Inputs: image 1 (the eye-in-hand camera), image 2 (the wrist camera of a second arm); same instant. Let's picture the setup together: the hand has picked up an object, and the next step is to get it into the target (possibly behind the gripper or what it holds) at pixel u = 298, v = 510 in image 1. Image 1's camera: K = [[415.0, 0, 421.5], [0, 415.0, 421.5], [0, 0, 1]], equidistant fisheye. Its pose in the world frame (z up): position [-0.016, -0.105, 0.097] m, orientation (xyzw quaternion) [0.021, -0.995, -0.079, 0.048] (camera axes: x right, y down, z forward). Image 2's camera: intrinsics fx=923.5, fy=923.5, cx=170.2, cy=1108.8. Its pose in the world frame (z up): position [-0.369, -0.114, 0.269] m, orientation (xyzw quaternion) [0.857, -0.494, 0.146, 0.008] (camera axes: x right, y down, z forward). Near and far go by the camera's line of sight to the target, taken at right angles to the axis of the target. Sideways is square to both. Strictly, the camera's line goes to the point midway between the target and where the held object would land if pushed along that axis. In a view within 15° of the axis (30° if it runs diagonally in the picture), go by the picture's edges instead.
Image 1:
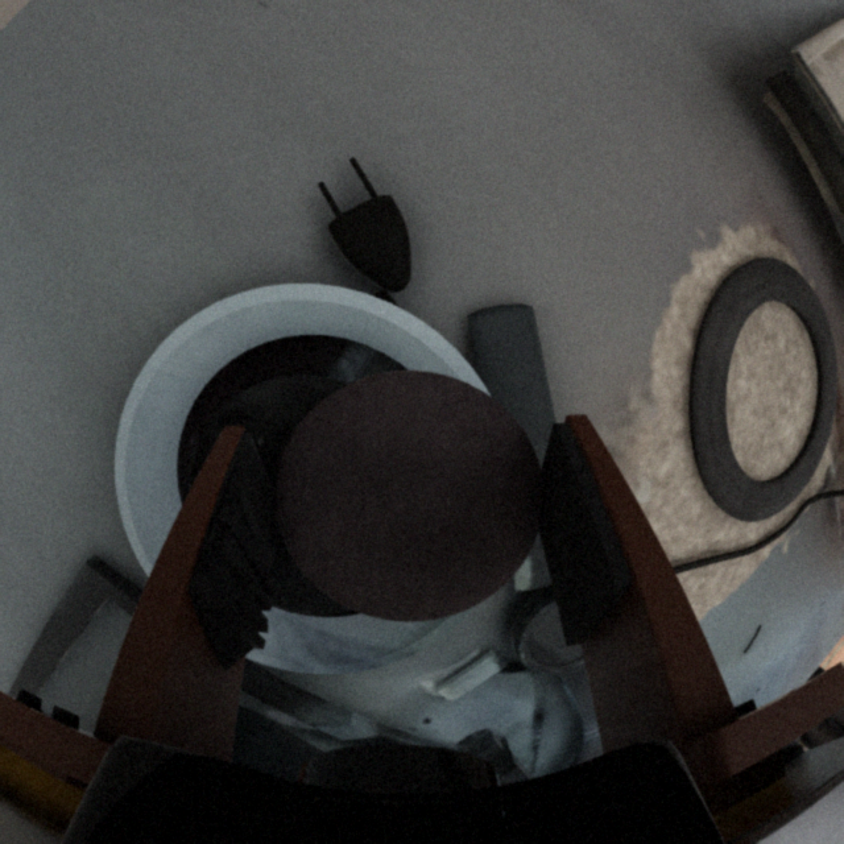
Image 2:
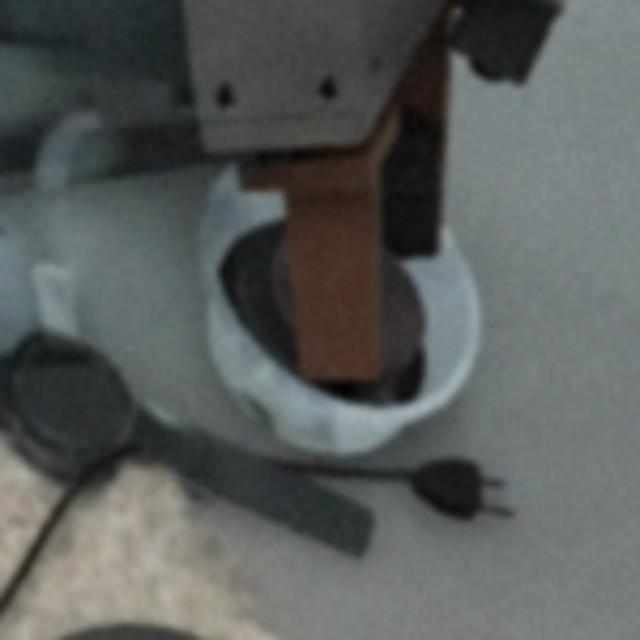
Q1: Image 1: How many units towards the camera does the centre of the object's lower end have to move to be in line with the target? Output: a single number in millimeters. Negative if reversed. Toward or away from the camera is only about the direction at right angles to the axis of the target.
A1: -12.5
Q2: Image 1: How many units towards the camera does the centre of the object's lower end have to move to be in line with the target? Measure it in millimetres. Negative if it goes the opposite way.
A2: -12.5
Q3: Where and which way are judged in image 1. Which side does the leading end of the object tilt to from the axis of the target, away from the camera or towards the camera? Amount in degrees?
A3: Towards, 1°
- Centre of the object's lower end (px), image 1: [409, 504]
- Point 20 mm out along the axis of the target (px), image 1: [281, 545]
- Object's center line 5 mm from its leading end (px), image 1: [409, 513]
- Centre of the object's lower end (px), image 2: [347, 306]
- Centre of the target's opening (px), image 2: [346, 279]
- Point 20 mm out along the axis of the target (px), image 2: [371, 222]
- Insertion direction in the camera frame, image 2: [-0.26, 0.13, 0.96]
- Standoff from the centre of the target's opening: 12.7 mm
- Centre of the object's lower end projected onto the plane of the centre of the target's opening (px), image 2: [332, 339]
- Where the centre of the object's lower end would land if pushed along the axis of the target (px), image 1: [406, 486]
